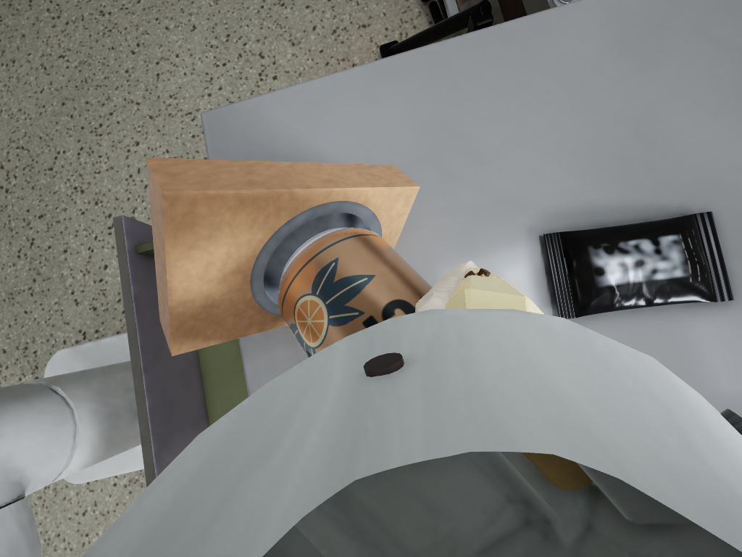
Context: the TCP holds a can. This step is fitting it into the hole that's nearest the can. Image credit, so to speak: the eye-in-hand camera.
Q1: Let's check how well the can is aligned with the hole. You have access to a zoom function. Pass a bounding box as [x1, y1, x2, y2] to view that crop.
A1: [200, 140, 410, 350]
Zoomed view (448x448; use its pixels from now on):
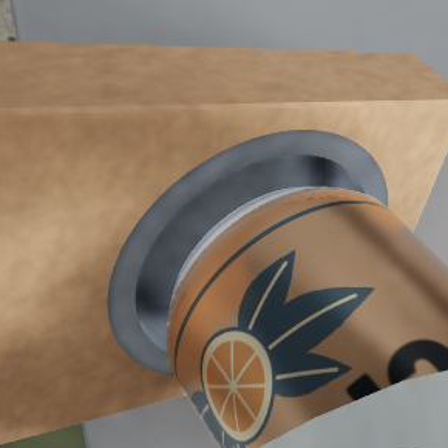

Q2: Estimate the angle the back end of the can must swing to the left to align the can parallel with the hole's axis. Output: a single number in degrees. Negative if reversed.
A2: +1

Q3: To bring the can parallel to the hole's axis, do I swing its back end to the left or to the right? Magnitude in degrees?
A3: left, 1°

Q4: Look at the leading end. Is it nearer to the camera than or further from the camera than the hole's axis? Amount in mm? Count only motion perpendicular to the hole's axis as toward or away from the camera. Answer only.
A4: nearer, 4 mm

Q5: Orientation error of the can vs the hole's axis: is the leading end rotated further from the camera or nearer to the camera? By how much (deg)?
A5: nearer, 1°

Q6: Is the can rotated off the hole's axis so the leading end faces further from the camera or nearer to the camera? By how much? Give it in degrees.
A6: nearer, 1°

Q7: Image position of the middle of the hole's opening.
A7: [260, 265]

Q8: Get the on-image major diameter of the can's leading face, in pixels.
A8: 216 px

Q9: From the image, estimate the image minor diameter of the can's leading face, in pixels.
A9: 131 px

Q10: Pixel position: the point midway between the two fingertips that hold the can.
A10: [420, 427]

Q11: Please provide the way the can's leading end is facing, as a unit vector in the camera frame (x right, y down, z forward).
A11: [-0.57, -0.64, 0.52]

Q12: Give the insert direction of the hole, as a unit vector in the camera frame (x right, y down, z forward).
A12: [-0.55, -0.64, 0.53]

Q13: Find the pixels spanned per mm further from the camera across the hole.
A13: 2.4

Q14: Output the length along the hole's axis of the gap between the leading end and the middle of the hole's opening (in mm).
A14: 7 mm

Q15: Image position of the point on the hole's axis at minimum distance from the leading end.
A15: [272, 281]

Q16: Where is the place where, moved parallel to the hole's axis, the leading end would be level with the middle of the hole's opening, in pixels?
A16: [255, 256]
